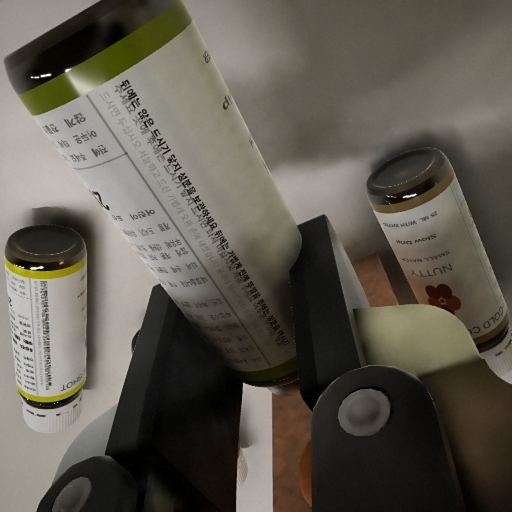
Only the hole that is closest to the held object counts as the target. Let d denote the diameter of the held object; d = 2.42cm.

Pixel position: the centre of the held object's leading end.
(297, 361)

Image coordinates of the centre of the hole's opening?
(354, 461)

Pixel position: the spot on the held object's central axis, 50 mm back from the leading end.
(165, 150)

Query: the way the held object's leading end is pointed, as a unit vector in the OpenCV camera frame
[0.43, 0.73, 0.53]

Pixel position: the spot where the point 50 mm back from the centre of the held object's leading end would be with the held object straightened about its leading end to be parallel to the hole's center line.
(173, 136)

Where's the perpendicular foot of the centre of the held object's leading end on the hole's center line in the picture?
(311, 383)

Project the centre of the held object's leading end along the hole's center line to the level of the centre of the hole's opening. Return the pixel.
(338, 436)

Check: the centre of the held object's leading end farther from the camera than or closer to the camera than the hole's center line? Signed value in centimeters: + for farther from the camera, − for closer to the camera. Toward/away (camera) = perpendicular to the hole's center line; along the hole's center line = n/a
0.8

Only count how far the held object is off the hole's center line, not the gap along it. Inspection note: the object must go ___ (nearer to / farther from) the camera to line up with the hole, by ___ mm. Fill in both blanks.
Nearer to, 8 mm

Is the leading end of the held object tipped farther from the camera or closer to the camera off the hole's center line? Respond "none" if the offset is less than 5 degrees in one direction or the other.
Farther
